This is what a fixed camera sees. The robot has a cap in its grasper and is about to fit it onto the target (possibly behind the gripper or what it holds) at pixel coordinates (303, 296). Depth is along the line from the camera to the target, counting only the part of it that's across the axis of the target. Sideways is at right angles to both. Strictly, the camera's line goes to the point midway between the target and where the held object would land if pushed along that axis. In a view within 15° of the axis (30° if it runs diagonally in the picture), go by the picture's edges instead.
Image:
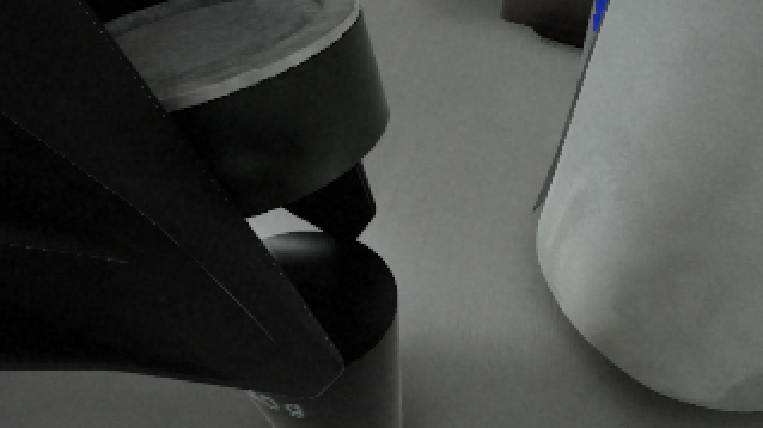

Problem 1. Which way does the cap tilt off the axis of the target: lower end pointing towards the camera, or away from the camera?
Towards
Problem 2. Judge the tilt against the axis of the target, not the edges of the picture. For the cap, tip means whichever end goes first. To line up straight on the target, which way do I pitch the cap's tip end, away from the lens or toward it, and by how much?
Away from the lens, 10.6°
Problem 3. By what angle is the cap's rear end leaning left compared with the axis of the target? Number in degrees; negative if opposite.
11.4
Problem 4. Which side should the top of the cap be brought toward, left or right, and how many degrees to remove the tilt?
Right, 11.4°
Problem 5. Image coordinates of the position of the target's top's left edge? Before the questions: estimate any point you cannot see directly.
[198, 323]
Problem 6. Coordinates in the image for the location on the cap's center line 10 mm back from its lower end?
[205, 58]
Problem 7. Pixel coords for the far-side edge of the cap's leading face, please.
[238, 90]
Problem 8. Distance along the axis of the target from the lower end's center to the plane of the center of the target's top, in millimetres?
36.3 mm
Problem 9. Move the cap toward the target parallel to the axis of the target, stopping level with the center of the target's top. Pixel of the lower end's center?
[305, 296]
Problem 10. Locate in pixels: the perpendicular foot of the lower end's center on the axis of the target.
[248, 138]
